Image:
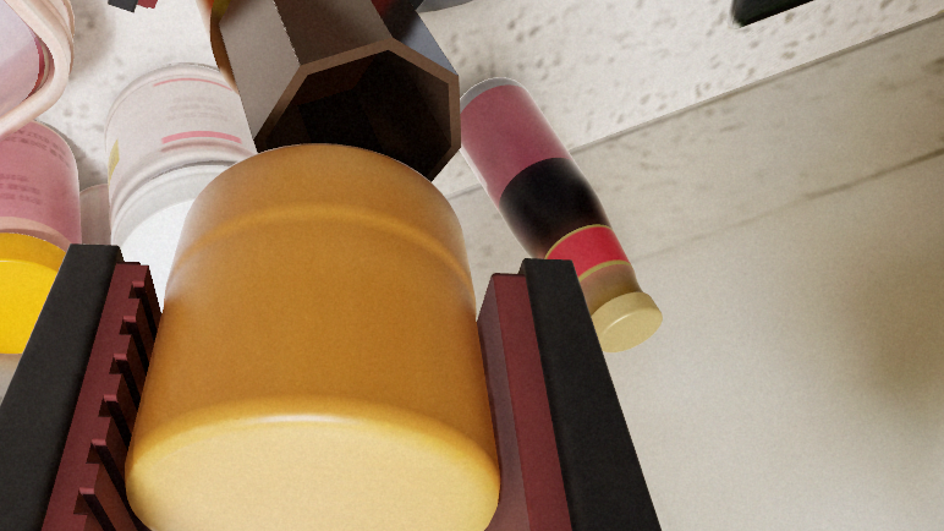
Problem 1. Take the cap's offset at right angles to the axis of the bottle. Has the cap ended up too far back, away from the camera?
Yes
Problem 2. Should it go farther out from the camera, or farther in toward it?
Farther in toward the camera, 1.0 mm.
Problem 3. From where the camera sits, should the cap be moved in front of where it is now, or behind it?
in front
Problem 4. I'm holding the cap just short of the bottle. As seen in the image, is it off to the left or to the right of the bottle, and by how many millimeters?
To the left, 9.5 mm
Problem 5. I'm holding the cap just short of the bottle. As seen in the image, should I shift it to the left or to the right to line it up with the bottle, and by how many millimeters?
To the right, 9.5 mm
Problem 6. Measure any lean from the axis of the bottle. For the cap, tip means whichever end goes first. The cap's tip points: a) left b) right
b
